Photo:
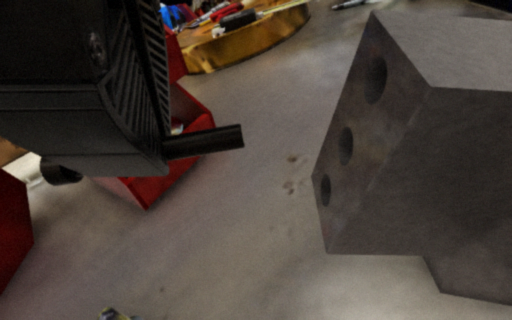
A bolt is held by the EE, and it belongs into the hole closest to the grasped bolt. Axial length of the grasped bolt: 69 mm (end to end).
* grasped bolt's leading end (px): (243, 135)
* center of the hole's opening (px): (345, 146)
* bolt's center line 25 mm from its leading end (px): (172, 148)
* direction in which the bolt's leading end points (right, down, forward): [0.98, -0.17, -0.07]
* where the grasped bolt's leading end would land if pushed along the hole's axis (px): (341, 140)
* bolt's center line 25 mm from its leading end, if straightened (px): (167, 131)
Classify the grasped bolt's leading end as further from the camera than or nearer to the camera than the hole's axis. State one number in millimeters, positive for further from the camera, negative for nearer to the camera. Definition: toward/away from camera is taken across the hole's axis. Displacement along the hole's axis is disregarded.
4
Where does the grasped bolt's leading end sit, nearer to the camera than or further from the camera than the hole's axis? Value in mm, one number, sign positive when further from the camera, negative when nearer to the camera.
4
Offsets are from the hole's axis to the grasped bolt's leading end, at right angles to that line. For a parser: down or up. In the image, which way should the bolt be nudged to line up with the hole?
down
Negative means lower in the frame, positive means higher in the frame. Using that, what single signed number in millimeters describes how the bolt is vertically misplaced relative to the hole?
+2 mm
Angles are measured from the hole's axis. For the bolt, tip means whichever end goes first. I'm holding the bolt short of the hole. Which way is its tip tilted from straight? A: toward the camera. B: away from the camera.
A
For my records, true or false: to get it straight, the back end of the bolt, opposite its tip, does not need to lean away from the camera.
True
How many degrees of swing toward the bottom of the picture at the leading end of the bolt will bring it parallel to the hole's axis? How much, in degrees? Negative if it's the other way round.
13
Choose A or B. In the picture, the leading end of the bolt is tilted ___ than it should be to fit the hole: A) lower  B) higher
B
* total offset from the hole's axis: 4 mm
